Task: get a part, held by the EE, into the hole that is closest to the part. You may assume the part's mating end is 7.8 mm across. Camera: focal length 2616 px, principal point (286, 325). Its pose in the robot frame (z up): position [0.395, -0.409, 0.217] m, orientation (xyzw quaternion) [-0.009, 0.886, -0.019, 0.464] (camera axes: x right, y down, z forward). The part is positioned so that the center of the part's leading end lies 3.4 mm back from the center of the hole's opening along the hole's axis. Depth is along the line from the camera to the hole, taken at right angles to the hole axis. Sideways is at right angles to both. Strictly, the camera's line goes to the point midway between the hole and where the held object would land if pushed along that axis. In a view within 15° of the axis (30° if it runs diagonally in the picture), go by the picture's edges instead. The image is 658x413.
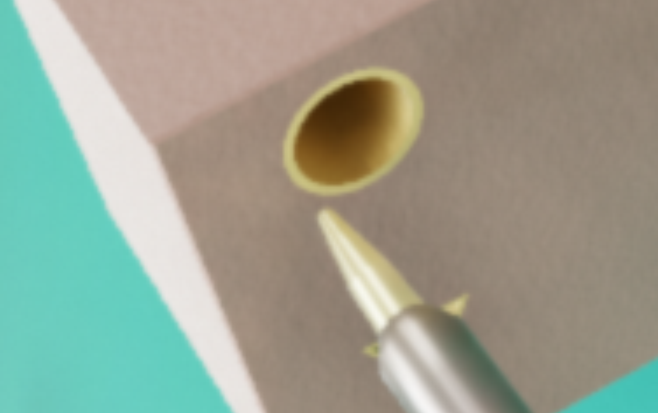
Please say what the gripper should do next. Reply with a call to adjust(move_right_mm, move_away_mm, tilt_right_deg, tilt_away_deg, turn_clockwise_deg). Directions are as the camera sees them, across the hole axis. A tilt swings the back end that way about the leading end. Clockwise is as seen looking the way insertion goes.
adjust(5.9, -1.7, -1, -8, 0)
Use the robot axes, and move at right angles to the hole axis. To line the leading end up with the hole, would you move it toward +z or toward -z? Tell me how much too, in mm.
2.2 mm -z
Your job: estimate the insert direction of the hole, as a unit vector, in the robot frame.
[0.77, -0.63, 0.00]
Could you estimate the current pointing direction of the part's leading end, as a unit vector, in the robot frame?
[0.72, -0.68, 0.11]
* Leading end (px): (321, 211)
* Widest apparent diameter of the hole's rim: 132 px
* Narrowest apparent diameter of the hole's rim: 90 px
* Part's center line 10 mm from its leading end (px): (382, 294)
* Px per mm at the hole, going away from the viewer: 8.3
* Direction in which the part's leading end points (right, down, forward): [-0.48, -0.69, 0.55]
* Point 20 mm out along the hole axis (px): (466, 283)
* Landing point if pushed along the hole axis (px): (304, 186)
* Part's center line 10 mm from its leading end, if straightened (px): (375, 287)
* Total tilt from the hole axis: 8 degrees
